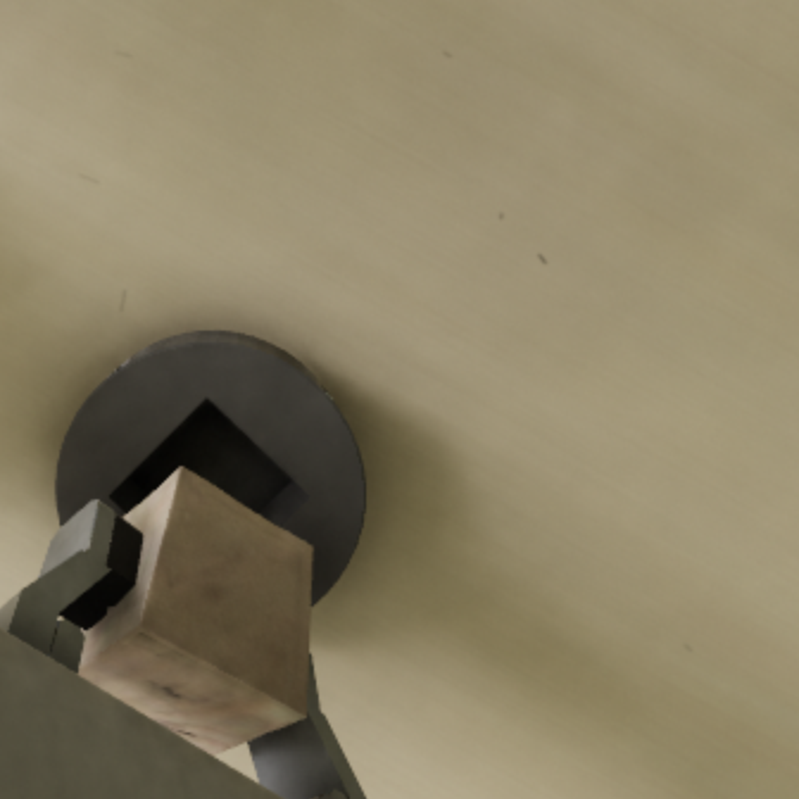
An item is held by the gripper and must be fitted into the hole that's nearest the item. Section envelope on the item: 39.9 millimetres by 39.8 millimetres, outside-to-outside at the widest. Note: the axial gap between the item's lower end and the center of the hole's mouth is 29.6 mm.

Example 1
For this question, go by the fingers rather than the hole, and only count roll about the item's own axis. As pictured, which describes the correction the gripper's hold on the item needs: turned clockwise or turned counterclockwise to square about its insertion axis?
It needs to be turned clockwise.
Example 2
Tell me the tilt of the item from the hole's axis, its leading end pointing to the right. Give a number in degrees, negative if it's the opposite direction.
+4
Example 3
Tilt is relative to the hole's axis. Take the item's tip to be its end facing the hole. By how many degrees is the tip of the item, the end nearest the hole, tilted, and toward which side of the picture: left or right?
4° to the right
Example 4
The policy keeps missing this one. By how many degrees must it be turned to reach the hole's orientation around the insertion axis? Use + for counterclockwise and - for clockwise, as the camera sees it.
-5°
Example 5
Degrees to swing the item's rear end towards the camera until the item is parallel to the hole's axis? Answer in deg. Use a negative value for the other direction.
+29
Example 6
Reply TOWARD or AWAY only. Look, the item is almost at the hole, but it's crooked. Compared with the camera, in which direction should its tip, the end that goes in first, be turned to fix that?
AWAY
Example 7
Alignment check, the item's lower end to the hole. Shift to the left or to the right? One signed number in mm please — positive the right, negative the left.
0
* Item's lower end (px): (201, 542)
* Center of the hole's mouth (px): (208, 496)
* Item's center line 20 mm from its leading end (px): (186, 614)
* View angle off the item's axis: 54 deg
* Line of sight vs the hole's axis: 21 deg
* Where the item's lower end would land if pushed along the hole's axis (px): (207, 499)
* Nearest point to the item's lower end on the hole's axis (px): (203, 539)
